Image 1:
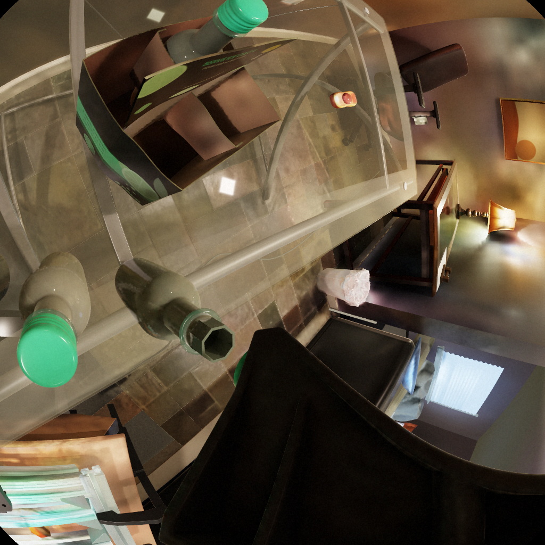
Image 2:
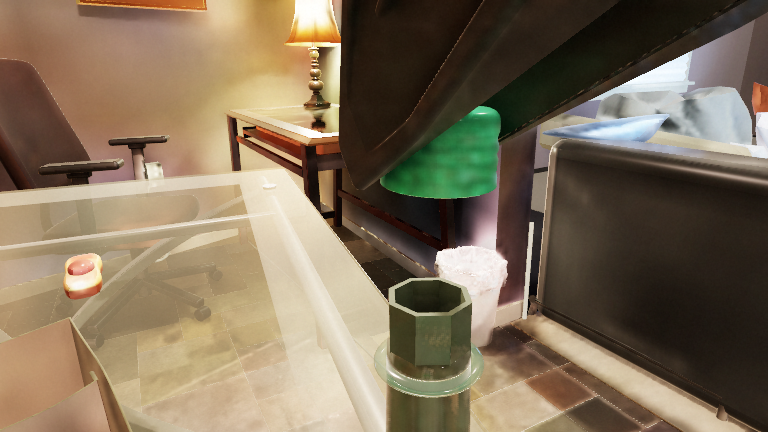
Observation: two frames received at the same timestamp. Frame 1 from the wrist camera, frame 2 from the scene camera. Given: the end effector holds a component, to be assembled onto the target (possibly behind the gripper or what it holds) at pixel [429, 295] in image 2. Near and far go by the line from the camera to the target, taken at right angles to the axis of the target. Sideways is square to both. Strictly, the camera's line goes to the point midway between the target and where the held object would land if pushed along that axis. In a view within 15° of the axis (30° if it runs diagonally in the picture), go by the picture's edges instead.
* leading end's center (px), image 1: (257, 369)
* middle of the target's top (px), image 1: (218, 344)
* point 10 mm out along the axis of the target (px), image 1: (230, 352)
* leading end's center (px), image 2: (437, 183)
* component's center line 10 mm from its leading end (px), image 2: (439, 138)
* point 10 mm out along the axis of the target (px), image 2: (429, 255)
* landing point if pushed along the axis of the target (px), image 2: (435, 290)
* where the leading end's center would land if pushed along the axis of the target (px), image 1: (223, 346)

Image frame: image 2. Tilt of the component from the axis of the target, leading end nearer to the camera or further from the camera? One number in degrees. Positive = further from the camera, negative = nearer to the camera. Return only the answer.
-0.6

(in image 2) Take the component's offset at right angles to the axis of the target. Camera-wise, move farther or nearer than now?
Nearer

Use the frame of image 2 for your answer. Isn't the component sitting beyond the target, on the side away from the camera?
Yes

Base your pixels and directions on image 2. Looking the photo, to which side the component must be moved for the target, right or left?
Left

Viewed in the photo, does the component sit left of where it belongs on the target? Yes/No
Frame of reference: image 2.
No
